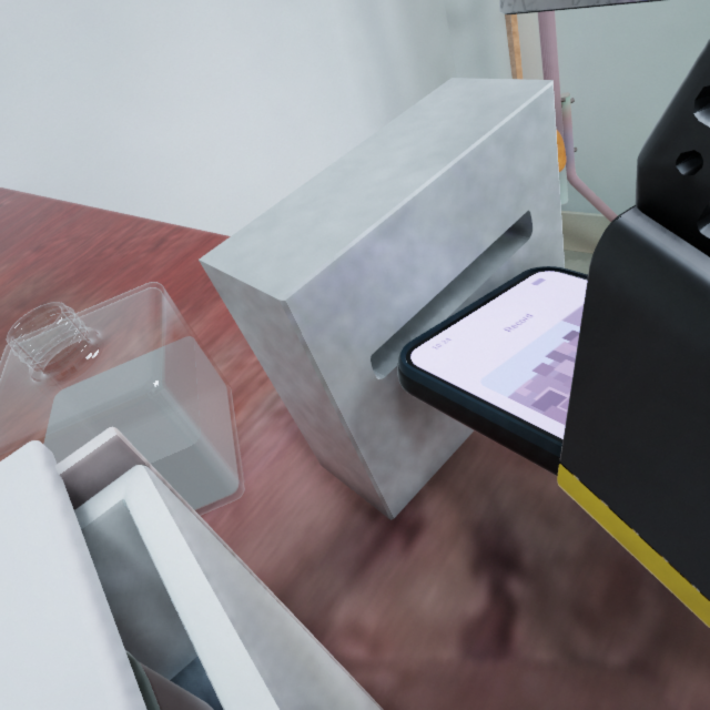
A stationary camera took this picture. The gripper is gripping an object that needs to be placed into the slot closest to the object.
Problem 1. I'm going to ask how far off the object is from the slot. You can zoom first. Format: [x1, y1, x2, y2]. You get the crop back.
[250, 220, 640, 610]
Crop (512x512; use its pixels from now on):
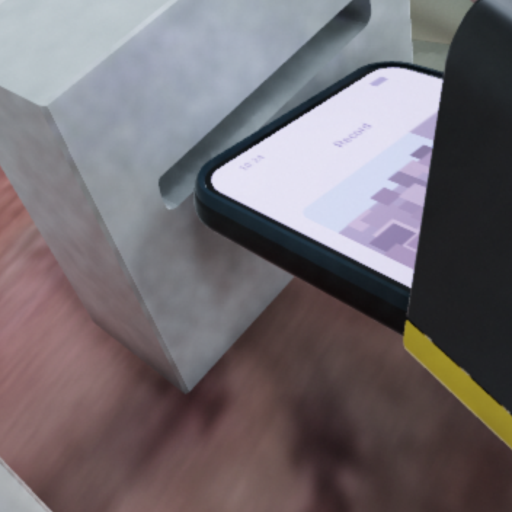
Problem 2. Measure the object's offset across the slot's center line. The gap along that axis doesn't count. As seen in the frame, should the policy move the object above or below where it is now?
Above
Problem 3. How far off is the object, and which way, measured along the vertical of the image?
6.1 mm toward the bottom
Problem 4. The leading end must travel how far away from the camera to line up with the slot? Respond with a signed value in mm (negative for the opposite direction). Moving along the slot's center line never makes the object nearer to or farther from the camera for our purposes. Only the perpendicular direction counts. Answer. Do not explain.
-6.9
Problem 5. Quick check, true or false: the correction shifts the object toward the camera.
True
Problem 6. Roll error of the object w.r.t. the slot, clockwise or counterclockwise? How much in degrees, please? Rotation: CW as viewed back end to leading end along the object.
14.2 deg clockwise
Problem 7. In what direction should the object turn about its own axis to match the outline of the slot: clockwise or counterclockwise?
counterclockwise
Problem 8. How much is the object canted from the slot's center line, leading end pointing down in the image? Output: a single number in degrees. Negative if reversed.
-0.4
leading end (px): [286, 125]
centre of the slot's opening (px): [274, 92]
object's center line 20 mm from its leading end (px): [358, 152]
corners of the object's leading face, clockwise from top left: [189, 167], [367, 59], [365, 91], [192, 201]
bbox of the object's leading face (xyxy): [189, 59, 367, 201]
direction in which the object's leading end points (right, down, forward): [-0.66, -0.36, 0.67]
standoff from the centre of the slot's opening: 1.9 mm
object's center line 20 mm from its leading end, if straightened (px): [358, 152]
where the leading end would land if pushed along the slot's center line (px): [280, 122]
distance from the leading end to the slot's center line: 9.2 mm
